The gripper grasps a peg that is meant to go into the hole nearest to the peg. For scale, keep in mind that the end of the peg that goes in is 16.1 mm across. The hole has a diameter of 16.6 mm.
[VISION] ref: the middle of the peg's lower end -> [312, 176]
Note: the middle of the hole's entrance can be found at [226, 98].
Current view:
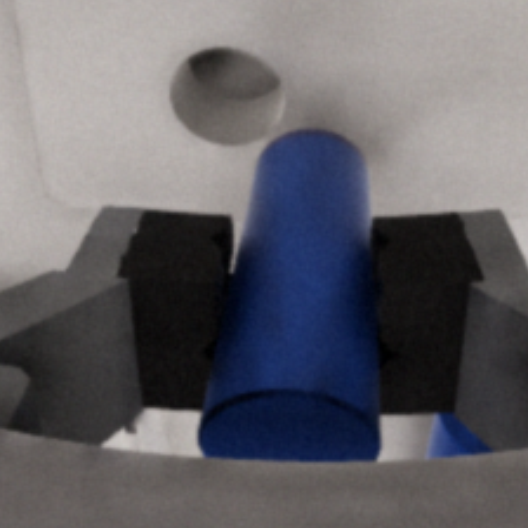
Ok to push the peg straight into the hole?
Not yet. Swing the peg's tail end 5° further from the camera, pivoting on its leading end. Move the peg 13.8 mm to the left and 6.0 mm nearer to the camera. Then push it straight in.
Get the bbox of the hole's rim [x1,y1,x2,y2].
[170, 48, 284, 145]
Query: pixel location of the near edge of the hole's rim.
[233, 49]
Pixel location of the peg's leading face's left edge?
[255, 167]
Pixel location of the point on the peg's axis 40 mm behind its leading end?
[296, 373]
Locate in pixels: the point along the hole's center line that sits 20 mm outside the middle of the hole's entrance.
[204, 177]
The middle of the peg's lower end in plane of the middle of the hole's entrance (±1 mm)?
No
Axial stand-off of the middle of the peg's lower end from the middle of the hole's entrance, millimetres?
7.6 mm
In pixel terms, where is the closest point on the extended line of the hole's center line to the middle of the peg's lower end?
[219, 126]
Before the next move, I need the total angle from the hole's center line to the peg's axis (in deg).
5°
